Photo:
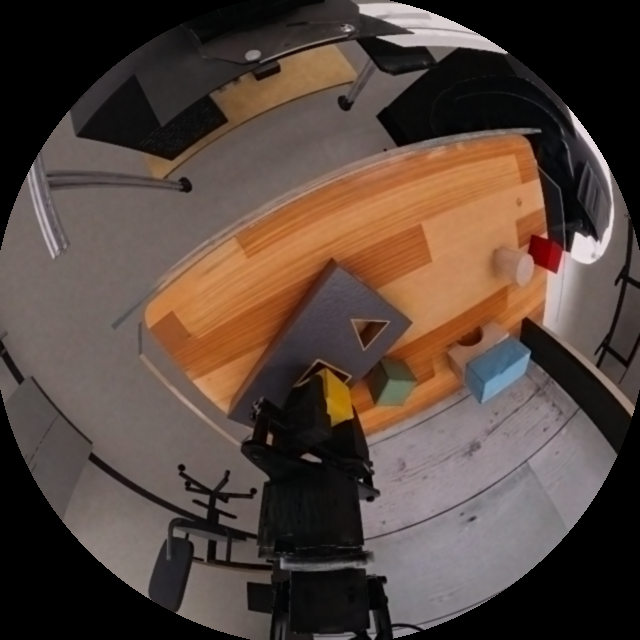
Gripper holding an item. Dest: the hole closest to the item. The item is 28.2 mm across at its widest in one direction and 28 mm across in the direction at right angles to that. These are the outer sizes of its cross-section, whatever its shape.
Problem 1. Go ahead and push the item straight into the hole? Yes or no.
No. Swing the item's back end 5° right, pivoting on its leading end. Roll it 14° counterclockwise, as seen from its back end. Move the item 3.1 mm towards the camera. Then guide it straight in.
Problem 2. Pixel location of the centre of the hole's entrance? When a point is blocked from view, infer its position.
(322, 382)
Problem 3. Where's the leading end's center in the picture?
(322, 386)
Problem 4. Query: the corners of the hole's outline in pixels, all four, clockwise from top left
(317, 361), (349, 376), (326, 400), (295, 386)
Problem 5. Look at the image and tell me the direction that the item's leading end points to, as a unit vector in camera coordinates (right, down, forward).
[-0.03, -0.46, 0.89]
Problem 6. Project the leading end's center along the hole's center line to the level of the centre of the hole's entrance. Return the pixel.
(322, 385)
